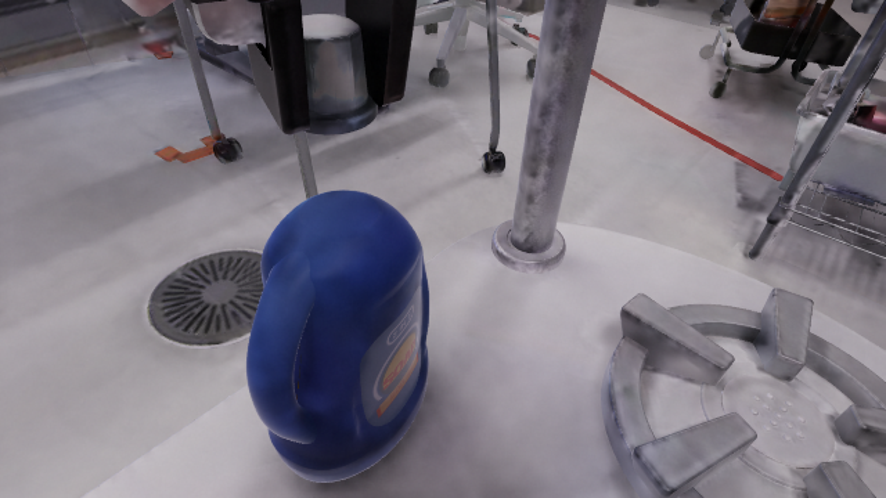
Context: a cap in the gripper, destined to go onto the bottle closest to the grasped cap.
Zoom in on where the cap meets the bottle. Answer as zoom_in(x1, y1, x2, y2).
zoom_in(190, 40, 520, 370)
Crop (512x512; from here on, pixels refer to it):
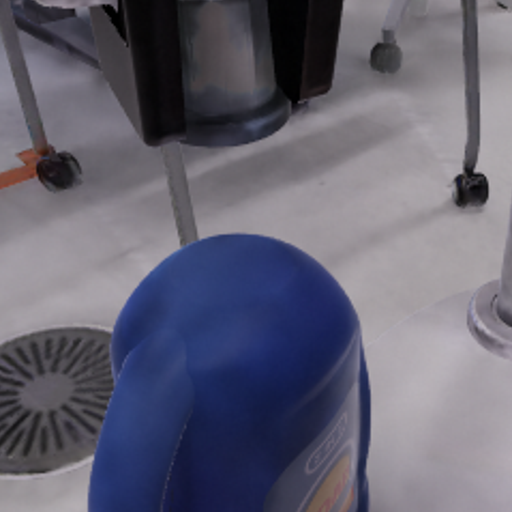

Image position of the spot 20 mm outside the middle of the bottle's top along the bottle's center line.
(219, 172)

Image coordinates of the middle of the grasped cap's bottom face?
(219, 113)

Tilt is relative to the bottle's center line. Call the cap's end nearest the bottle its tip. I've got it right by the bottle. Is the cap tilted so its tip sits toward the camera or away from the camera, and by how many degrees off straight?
Tip away from the camera, 2°

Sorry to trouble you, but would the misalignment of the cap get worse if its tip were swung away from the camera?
Yes

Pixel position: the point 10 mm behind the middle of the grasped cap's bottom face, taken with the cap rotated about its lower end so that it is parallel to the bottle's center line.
(213, 59)

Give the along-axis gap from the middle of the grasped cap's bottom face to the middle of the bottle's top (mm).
22.8

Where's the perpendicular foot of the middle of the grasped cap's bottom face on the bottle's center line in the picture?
(217, 156)

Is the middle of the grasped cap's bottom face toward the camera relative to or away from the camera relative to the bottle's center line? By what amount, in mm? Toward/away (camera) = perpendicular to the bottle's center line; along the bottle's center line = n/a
16.7 mm away

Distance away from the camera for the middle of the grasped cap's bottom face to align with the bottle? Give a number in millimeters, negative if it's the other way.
-16.7

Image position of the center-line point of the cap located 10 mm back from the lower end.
(214, 60)

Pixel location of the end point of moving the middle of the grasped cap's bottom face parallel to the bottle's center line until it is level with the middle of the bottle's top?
(230, 219)

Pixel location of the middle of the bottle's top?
(230, 267)
